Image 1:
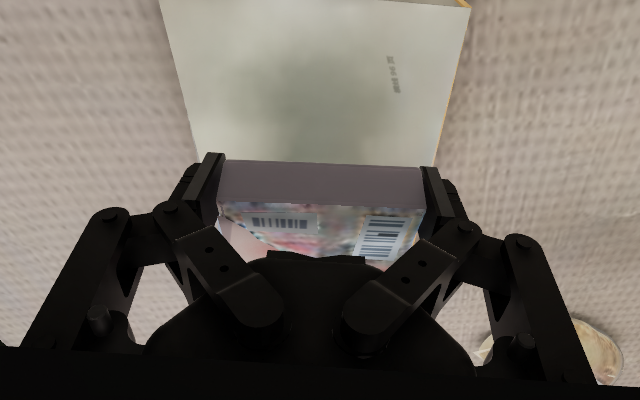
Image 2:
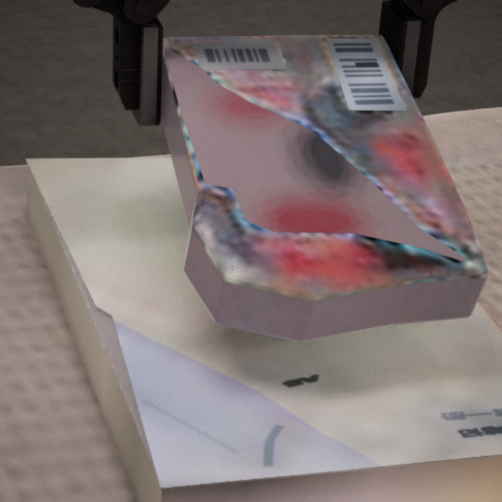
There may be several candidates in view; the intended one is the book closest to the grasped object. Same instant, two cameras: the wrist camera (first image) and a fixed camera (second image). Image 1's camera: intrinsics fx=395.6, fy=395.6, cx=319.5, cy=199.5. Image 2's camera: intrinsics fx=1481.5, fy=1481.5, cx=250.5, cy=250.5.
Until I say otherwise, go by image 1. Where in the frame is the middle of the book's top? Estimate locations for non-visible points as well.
(313, 178)
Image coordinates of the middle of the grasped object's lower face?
(312, 231)
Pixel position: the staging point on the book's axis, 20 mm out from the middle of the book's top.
(313, 199)
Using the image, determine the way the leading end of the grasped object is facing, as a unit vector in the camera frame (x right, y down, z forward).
[0.03, -0.83, 0.56]
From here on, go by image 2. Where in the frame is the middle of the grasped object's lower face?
(296, 203)
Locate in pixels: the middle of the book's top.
(275, 284)
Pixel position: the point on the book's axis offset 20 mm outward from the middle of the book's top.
(282, 234)
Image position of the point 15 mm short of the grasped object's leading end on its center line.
(305, 171)
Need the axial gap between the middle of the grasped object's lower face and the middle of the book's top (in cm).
3.73 cm
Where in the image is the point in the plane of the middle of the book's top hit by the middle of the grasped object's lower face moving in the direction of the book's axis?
(283, 297)
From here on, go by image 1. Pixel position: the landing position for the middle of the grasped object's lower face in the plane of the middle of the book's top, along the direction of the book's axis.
(313, 190)
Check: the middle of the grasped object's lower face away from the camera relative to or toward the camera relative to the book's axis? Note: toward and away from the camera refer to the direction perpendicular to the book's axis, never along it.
Away
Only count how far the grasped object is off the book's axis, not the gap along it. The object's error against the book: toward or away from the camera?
Away
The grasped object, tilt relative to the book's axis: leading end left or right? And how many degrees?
Right, 1°
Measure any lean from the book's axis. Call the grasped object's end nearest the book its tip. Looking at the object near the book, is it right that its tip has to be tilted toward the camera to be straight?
No
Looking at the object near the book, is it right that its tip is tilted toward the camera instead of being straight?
Yes
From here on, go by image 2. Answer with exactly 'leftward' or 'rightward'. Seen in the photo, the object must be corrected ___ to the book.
leftward
